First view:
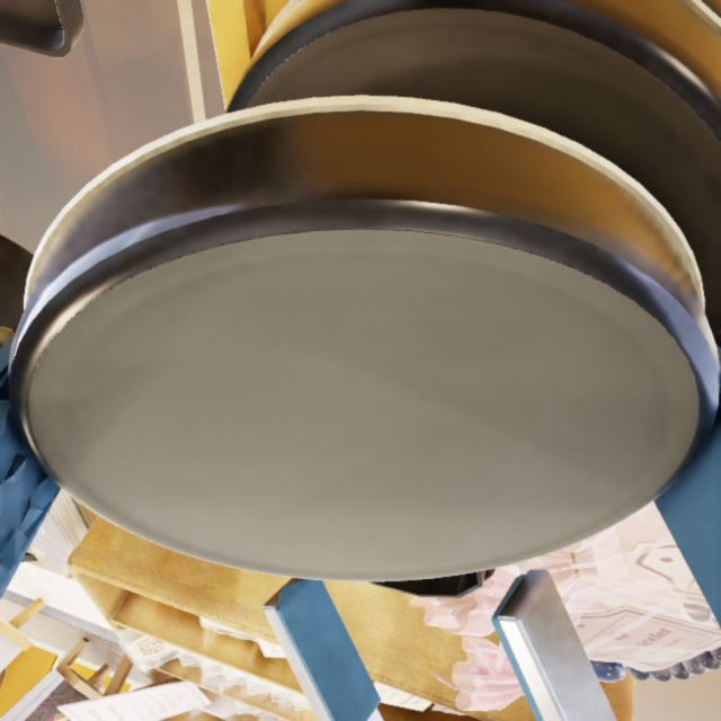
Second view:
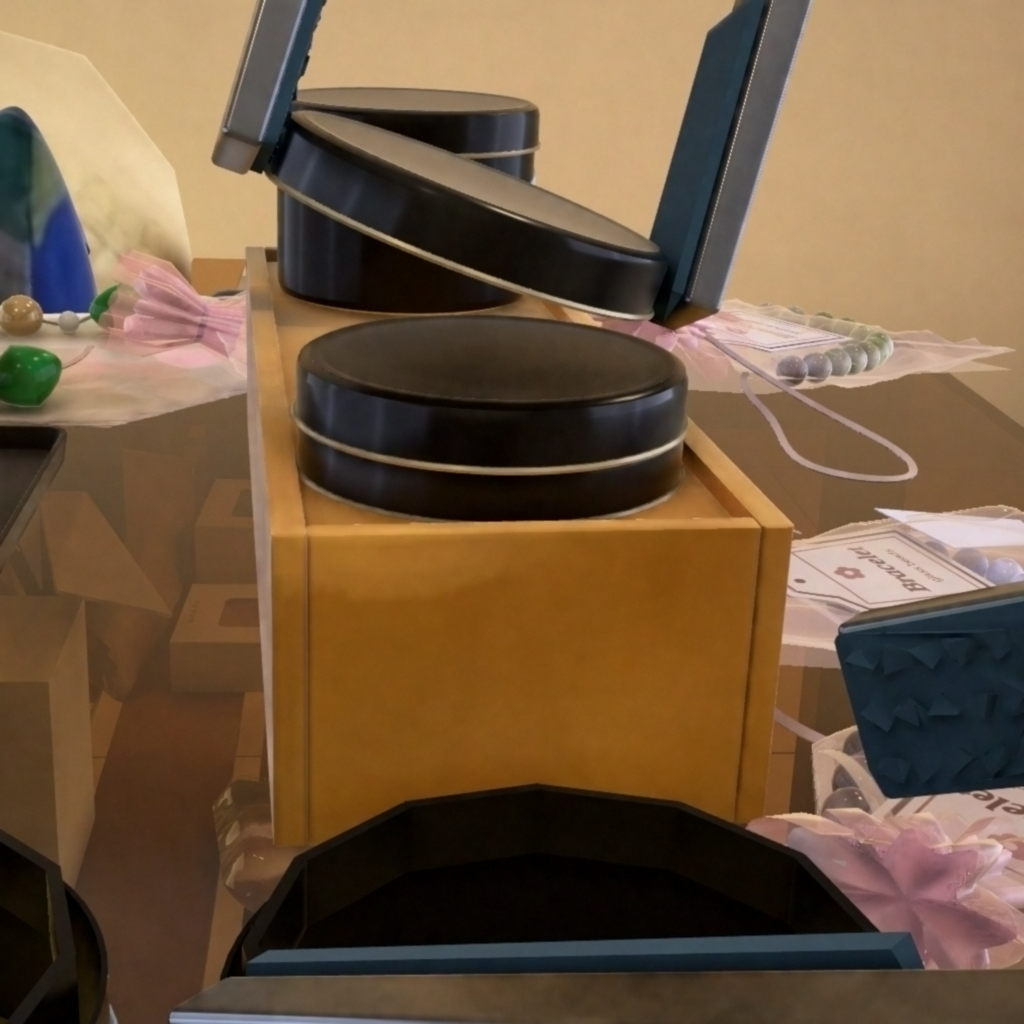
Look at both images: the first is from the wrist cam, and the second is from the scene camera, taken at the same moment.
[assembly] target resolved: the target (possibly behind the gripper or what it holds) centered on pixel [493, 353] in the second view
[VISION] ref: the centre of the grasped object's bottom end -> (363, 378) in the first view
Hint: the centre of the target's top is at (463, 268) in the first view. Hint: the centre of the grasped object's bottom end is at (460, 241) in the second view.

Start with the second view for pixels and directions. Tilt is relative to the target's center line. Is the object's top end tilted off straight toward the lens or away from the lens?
Away from the lens, 2.3 degrees.
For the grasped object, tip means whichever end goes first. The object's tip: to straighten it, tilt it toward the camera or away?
Away, by 2.3°.
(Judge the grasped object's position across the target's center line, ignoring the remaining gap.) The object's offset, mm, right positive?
-6 mm
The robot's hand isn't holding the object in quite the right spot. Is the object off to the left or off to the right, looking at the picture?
It's off to the left.
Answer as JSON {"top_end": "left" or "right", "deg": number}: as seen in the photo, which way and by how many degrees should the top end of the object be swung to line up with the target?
{"top_end": "left", "deg": 18.5}
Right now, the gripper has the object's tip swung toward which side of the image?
Left
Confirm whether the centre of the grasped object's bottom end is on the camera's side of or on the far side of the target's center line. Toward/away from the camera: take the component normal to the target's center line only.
Camera's side
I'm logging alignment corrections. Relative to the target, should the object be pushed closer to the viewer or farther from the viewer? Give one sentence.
It should be pushed farther from the viewer.
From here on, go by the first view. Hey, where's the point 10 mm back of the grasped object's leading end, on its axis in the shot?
(363, 461)
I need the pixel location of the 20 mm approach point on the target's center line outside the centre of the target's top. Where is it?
(415, 399)
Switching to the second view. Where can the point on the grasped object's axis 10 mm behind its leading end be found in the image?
(482, 183)
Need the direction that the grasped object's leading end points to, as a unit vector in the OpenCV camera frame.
[-0.35, 0.90, 0.26]
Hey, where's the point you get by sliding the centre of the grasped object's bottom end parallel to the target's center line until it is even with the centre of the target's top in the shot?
(457, 354)
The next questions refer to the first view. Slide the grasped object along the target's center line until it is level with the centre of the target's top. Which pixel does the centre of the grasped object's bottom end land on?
(413, 260)
